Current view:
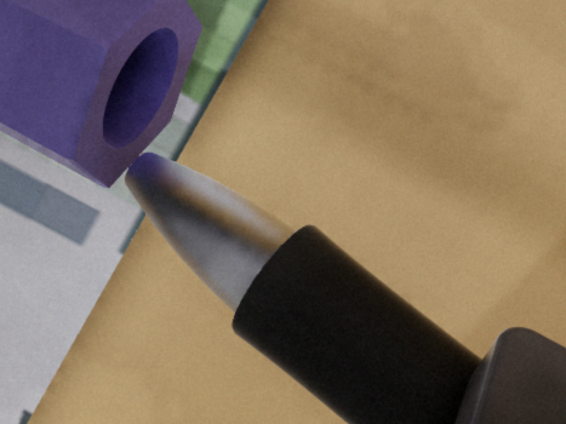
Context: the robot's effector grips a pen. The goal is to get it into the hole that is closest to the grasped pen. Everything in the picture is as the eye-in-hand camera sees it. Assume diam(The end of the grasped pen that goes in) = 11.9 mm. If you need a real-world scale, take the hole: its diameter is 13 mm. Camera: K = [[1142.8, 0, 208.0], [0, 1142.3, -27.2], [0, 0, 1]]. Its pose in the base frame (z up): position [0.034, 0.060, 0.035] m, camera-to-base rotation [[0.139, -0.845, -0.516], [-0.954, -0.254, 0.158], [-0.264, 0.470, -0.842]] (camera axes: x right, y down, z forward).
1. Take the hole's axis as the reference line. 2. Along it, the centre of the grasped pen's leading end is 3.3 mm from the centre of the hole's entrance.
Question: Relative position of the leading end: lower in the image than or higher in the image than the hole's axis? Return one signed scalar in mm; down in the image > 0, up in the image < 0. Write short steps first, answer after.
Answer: Leading end at (136, 166), hole at (141, 88)
Gap along the axis ≈ 3.3 mm
Pushed straight in, it lands at (107, 151)
Its miss has a component of 71.4 px down in the image
Scale that way ≈ 10.32 px/mm
Offset = 71.4 / 10.32 = 6.9 mm
So: +6.9
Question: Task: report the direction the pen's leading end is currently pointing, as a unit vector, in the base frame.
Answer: [0.13, 0.91, -0.38]
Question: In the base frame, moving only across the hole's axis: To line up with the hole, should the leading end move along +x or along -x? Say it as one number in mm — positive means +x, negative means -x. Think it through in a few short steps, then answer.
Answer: Move down in the image ≈ -6.9 mm, along [-0.73, 0.19, 0.66]
Move farther from the camera ≈ 0.3 mm, along [-0.68, -0.20, -0.70]
x: -6.9 × -0.73 + 0.3 × -0.68 = 4.8 mm
So: +4.8
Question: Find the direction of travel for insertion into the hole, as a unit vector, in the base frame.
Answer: [0.00, 0.96, -0.28]
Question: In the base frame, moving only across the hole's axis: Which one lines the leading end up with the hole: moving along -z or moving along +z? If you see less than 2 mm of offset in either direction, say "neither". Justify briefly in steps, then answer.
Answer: Move down in the image ≈ -6.9 mm, along [-0.73, 0.19, 0.66]
Move farther from the camera ≈ 0.3 mm, along [-0.68, -0.20, -0.70]
z: -6.9 × 0.66 + 0.3 × -0.7 = -4.8 mm
So: -z
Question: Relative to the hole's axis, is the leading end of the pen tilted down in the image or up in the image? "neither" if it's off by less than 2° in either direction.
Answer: Up
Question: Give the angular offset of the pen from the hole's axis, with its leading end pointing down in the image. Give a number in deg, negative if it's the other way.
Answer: -10
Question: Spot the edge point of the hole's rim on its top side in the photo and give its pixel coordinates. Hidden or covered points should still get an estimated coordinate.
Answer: (172, 30)
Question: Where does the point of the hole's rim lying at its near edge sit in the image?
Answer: (118, 74)
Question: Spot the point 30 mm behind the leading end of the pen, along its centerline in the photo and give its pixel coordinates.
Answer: (391, 372)
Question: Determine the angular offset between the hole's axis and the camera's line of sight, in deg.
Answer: 67°
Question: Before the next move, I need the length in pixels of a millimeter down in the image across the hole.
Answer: 10.2
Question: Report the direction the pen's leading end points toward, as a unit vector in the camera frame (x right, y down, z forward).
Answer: [-0.75, -0.52, 0.40]
